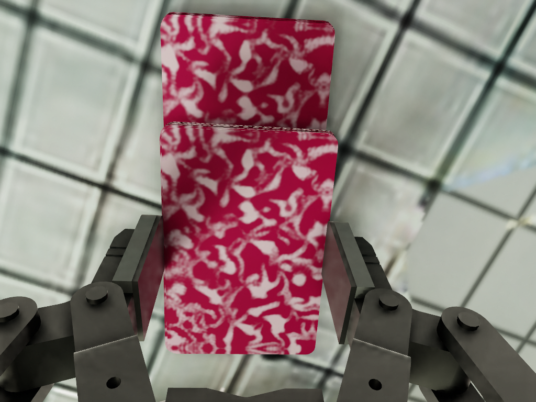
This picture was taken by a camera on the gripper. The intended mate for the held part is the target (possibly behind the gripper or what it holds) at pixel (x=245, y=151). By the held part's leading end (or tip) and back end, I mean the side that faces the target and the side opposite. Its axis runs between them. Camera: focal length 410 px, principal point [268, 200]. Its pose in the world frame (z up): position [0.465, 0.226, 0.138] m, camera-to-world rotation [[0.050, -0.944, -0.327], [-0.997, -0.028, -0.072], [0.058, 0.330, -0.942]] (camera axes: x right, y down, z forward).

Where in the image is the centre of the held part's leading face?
[244, 246]
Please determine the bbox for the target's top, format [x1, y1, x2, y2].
[158, 12, 337, 262]
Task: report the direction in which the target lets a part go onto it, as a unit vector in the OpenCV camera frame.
[-0.06, -0.33, 0.94]
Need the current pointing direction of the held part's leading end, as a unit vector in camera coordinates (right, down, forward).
[-0.06, -0.34, 0.94]
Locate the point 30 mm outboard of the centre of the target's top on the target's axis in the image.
[246, 173]
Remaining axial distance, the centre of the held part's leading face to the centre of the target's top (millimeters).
Unclear from nearly end-on: roughly 2 to 18 mm. A side view would settle it.
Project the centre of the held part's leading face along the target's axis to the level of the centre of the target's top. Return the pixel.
[244, 235]
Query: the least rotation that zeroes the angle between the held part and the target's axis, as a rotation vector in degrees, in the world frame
[0, 0, 0]
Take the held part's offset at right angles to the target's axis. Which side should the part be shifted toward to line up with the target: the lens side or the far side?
the lens side
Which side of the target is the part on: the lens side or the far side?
the far side
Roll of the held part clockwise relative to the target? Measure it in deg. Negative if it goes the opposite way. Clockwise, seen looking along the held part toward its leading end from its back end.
1
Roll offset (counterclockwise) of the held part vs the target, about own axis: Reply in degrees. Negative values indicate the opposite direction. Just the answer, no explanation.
-1
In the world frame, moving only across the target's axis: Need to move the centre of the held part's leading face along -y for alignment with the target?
no
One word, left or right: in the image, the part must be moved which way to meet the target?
right
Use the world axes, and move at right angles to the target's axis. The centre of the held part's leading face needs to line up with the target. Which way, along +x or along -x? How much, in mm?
+x, 33.0 mm
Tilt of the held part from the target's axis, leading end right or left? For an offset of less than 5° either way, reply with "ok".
ok
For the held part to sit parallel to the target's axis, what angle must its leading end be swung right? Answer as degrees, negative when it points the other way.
0
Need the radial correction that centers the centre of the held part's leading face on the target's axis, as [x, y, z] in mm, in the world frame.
[33.0, 0.8, 0.0]
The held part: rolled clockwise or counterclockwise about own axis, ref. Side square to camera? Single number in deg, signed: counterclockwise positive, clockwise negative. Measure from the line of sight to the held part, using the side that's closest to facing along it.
-3
